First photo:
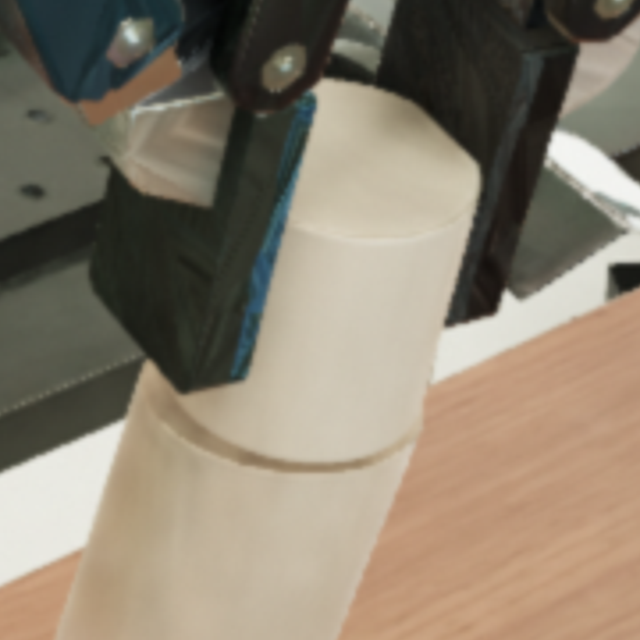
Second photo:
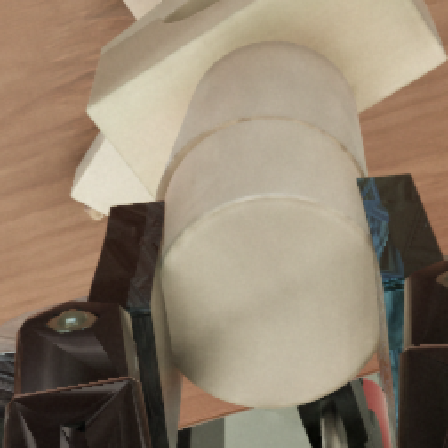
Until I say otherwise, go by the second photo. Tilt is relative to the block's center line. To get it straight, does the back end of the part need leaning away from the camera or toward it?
Away from the camera
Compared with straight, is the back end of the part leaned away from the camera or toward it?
Toward the camera
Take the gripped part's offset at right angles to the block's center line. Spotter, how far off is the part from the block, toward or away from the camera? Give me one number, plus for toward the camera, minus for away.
+2 mm
